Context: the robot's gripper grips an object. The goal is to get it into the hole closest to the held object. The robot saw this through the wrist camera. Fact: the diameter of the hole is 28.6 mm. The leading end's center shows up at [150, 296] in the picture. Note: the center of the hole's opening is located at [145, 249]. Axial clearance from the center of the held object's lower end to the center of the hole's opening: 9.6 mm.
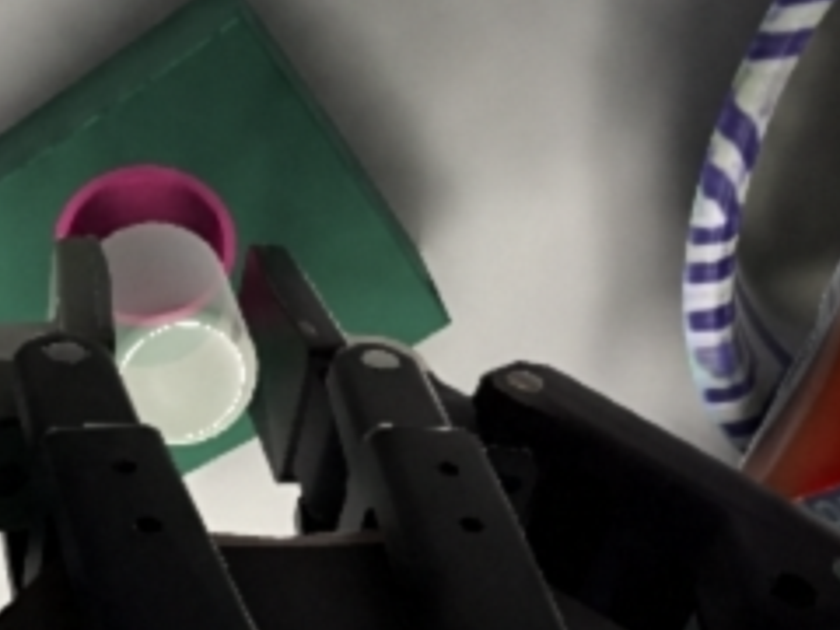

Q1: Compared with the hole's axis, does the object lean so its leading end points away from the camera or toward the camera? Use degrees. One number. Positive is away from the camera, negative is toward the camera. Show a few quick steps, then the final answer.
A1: If it were straight, the object would be seen about 31° from end-on
It's seen about 21° from end-on
Its rear end leans 31 - 21 = 10° toward the camera, so its leading end points away from the camera
Answer: 10
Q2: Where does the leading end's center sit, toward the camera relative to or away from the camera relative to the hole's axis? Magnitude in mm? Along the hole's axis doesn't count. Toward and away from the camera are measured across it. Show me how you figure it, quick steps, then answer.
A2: Leading end at [150, 296], hole at [145, 249]
Gap along the axis ≈ 9.6 mm
Pushed straight in, it lands at [150, 269]
Its miss has a component of 20.2 px away from the camera
Scale that way ≈ 4.86 px/mm
Offset = 20.2 / 4.86 = 4.2 mm
Answer: Away, 4.2 mm
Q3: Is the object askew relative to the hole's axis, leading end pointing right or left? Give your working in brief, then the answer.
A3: Leading end at [150, 296]
30 mm back along its center line: [177, 365]
If it were straight, that would be at [150, 398]
The difference has a component of 27.0 px right
At about 6.76 px/mm, that's 27.0 / 6.76 = 4.0 mm
Its rear end leans asin(4.0 / 30) = 8° that way, so its leading end points left
Answer: Left
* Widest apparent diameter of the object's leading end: 154 px
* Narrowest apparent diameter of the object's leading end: 142 px
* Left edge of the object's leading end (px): [73, 299]
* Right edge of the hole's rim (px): [224, 248]
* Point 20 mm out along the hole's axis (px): [144, 307]
